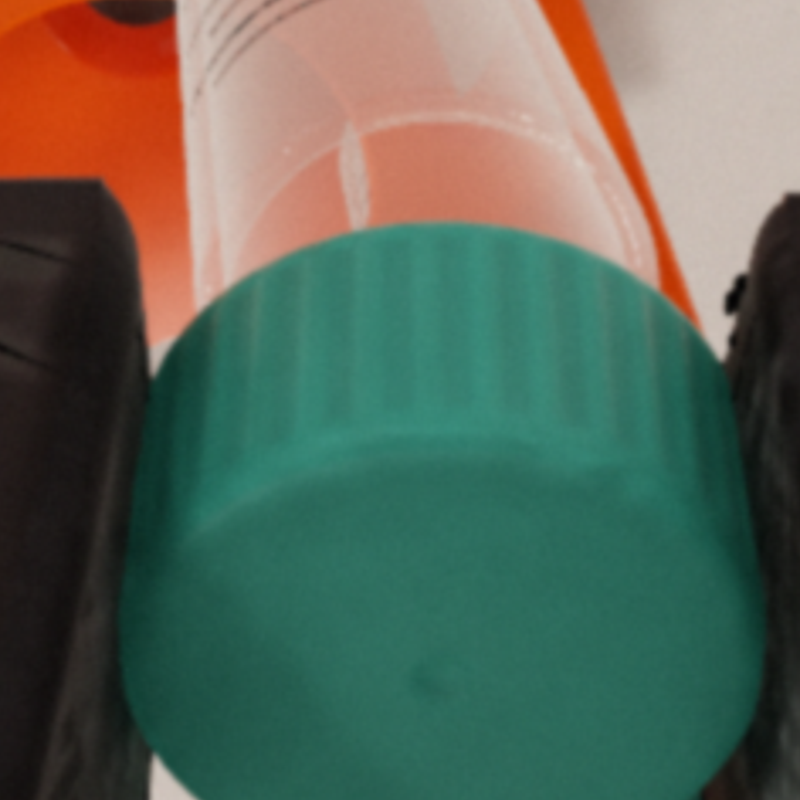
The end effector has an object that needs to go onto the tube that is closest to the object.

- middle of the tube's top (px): (429, 309)
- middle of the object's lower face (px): (438, 460)
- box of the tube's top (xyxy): [195, 90, 659, 510]
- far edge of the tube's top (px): (478, 504)
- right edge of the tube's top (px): (658, 251)
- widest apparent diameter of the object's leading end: 604 px
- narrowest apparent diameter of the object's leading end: 452 px
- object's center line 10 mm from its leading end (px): (443, 668)
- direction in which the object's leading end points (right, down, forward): [0.01, -0.59, 0.81]
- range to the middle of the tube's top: 8.3 cm
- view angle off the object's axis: 42°
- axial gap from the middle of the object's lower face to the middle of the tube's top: 2 mm
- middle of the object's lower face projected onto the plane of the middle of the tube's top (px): (430, 427)

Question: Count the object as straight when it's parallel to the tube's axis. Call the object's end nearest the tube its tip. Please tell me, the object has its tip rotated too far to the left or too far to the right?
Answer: Too far to the right.

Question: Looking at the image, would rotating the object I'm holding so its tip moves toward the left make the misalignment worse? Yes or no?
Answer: No

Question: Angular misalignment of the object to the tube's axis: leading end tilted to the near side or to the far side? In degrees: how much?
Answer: near side, 10°

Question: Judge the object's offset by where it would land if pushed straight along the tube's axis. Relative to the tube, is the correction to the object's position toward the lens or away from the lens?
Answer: Toward the lens

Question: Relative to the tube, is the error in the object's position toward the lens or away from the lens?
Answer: Away from the lens
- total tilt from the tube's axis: 13°
